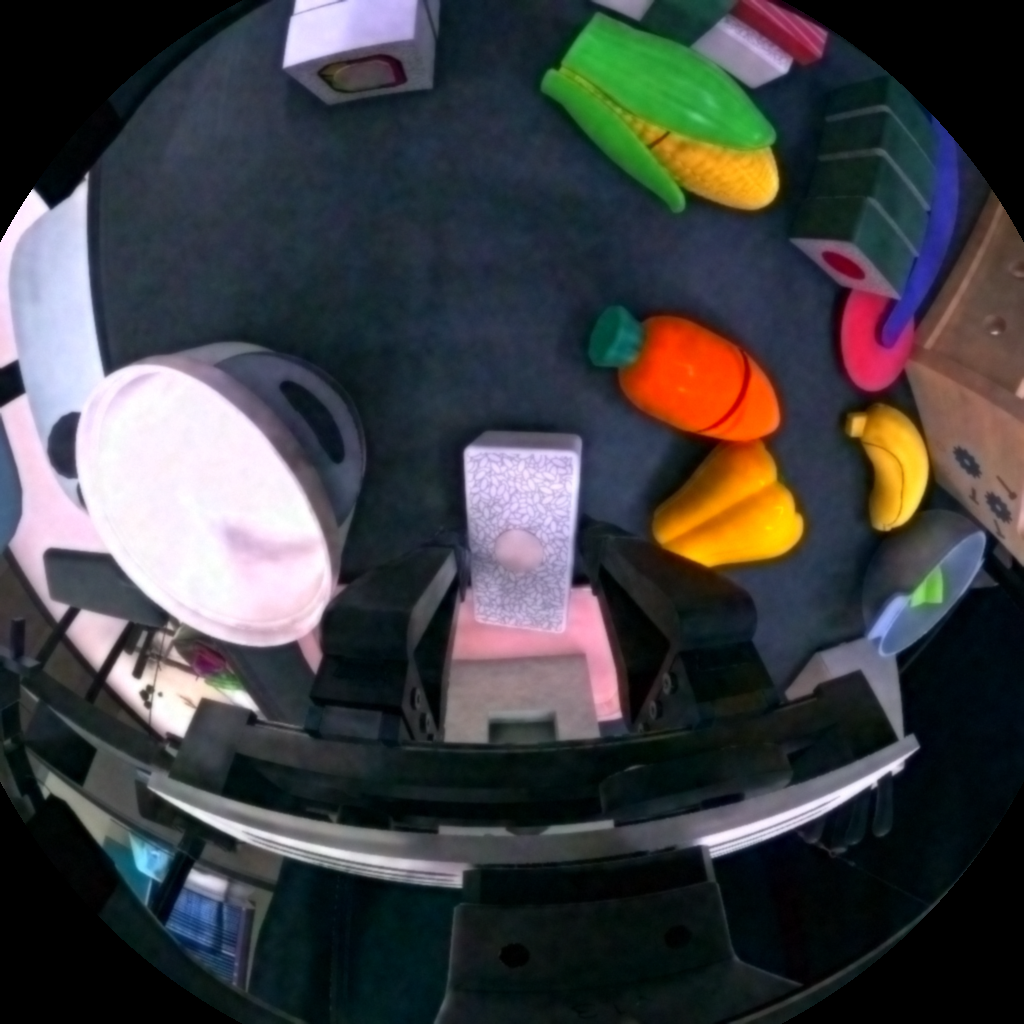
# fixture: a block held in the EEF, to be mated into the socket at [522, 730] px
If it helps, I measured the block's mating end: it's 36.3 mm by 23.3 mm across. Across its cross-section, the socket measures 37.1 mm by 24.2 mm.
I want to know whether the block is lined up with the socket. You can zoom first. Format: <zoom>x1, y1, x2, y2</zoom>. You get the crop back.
<zoom>360, 330, 840, 810</zoom>
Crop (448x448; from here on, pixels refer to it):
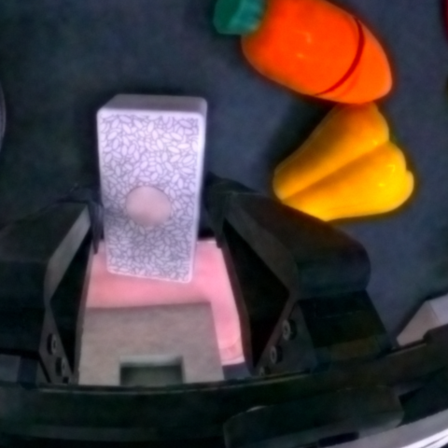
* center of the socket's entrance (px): (152, 373)
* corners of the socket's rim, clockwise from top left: (118, 355), (183, 353), (187, 390), (118, 393)
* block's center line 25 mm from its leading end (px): (153, 214)
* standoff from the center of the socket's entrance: 75.9 mm
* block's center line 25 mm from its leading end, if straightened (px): (153, 220)
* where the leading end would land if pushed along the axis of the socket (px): (152, 345)

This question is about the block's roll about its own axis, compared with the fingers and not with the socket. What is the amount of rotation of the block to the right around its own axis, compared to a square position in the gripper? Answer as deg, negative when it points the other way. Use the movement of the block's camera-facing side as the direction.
-13

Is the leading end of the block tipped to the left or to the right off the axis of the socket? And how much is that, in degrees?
0 deg

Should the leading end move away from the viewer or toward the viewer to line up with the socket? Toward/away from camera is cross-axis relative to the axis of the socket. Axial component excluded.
toward

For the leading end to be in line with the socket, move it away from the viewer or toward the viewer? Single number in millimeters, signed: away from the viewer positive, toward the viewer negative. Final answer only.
-18.6

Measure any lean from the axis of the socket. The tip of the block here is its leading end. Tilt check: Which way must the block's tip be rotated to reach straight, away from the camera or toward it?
The tip must be rotated 10° away from the camera.

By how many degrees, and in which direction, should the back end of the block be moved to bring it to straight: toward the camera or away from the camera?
10°, toward the camera

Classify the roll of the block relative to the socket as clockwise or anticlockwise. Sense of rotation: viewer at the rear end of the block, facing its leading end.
clockwise

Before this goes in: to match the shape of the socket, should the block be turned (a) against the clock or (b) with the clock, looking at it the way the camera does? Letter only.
a

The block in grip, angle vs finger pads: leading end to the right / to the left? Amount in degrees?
1 deg right
